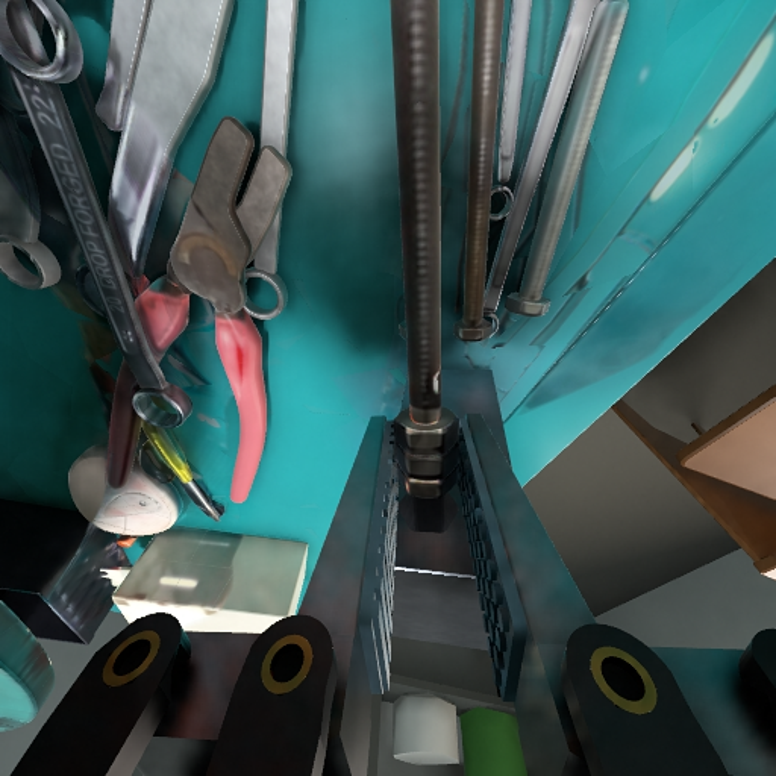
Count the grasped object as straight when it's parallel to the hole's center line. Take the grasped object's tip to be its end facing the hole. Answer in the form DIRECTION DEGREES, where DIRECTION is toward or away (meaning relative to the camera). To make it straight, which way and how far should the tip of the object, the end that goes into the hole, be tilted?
away 11

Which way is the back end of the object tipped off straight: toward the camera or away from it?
The back end is tipped away from the camera.

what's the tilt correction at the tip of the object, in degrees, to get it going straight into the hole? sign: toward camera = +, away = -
-11°
